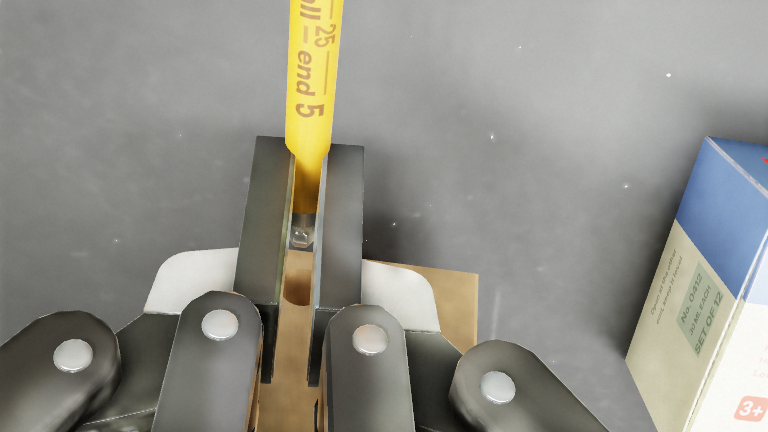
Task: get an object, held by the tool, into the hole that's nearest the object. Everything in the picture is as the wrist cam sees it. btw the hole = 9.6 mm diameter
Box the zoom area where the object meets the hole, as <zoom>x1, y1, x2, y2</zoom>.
<zoom>190, 130, 440, 380</zoom>
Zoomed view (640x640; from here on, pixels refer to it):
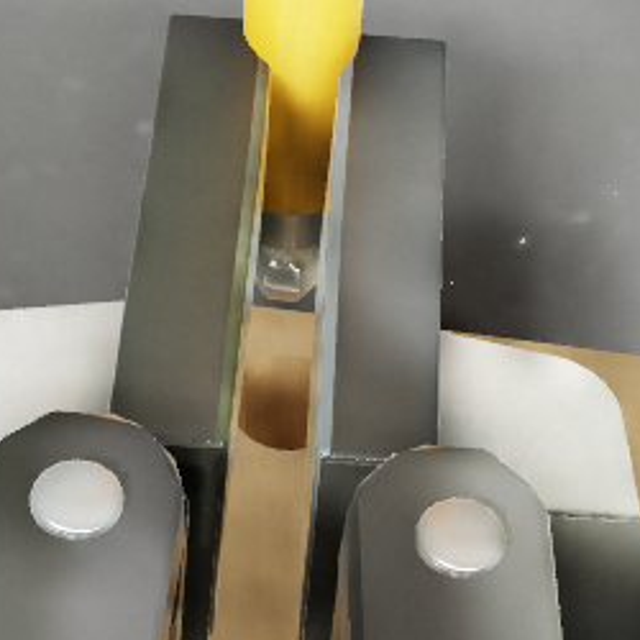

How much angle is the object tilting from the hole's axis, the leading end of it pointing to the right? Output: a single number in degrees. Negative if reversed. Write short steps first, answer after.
Leading end at [285, 282]
20 mm back along its center line: [296, 90]
If it were straight, that would be at [293, 103]
The difference has a component of 2.9 px to the right
At about 14.86 px/mm, that's 2.9 / 14.86 = 0.2 mm
Its back end leans asin(0.2 / 20) = 1° that way, so its leading end points to the left
So: -1

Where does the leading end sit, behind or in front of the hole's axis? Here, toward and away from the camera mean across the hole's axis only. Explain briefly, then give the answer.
Leading end at [285, 282], hole at [288, 401]
Gap along the axis ≈ 21.4 mm
Pushed straight in, it lands at [277, 441]
Its miss has a component of 39.6 px toward the viewer
Scale that way ≈ 10.2 px/mm
Offset = 39.6 / 10.2 = 3.9 mm
So: In front

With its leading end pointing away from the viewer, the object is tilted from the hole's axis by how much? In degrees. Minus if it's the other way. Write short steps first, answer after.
Leading end at [285, 282]
20 mm back along its center line: [296, 90]
If it were straight, that would be at [293, 103]
The difference has a component of 13.2 px away from the viewer
At about 11.05 px/mm, that's 13.2 / 11.05 = 1.2 mm
Its back end leans asin(1.2 / 20) = 3° that way, so its leading end points toward the viewer
So: -3
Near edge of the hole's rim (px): [286, 450]
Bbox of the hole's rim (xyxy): [230, 354, 346, 450]
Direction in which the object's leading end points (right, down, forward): [-0.11, 0.67, 0.74]
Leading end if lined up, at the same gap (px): [296, 241]
